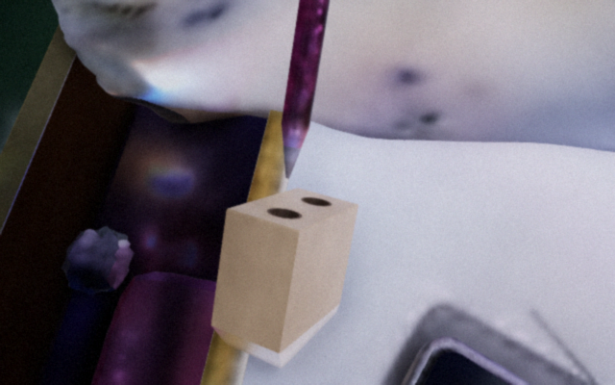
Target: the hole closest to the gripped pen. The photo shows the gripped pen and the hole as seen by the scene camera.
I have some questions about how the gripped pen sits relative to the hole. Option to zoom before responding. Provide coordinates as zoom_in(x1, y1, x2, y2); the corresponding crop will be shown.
zoom_in(180, 60, 360, 240)
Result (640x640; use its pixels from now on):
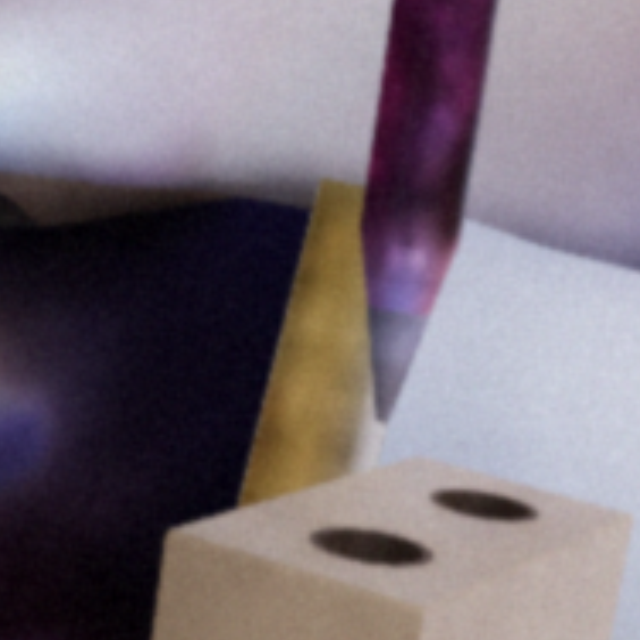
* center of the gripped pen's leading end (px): (381, 422)
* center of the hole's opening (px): (371, 546)
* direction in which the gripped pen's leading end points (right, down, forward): [-0.15, 0.98, 0.13]
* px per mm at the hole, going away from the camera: 3.3
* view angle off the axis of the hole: 74°
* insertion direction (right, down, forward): [-0.16, 0.96, 0.23]
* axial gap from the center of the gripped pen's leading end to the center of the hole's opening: 0.0113 m
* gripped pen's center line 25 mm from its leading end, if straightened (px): (431, 107)
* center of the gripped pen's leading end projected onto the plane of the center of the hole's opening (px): (360, 557)
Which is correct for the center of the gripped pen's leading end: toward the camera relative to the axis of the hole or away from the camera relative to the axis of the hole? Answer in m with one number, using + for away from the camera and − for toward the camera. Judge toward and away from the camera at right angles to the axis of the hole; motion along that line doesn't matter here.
-0.0037
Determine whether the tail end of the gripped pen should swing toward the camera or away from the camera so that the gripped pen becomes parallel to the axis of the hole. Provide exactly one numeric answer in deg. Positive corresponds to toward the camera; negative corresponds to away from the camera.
+6
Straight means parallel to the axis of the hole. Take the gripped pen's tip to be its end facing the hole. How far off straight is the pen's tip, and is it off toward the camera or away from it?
6°, toward the camera
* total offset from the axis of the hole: 0.0037 m
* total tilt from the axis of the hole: 6°
